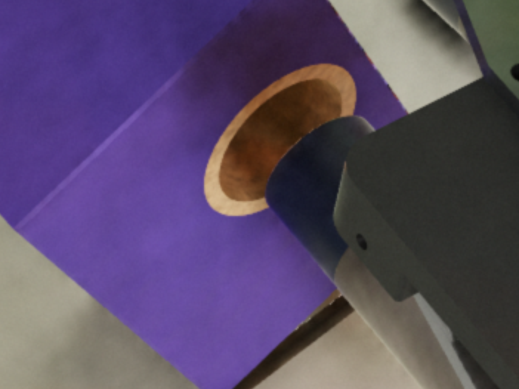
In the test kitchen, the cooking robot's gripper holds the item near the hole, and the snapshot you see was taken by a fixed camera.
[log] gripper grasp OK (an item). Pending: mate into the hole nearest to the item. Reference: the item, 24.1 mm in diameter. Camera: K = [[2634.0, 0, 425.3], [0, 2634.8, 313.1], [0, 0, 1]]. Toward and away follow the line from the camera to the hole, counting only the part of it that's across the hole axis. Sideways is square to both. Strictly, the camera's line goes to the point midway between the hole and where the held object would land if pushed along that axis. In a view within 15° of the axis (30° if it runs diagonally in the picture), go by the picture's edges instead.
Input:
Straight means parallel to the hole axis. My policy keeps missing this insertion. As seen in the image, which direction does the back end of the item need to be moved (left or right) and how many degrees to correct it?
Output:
Right, 3.9 degrees
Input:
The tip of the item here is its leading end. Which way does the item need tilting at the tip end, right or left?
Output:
Left
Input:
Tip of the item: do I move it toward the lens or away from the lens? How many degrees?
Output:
Away from the lens, 2.9°
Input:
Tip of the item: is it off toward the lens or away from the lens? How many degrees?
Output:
Toward the lens, 2.9°
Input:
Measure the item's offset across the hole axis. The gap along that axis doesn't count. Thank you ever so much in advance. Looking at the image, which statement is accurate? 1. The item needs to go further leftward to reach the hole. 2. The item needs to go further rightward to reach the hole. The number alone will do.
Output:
1
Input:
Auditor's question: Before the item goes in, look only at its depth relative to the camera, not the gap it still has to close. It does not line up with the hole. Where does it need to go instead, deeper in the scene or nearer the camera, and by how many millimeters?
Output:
Nearer the camera, 2.5 mm
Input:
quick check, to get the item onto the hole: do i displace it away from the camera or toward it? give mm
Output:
toward the camera, 2.5 mm
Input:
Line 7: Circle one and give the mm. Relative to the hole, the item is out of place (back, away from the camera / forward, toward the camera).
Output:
Back, away from the camera, 2.5 mm
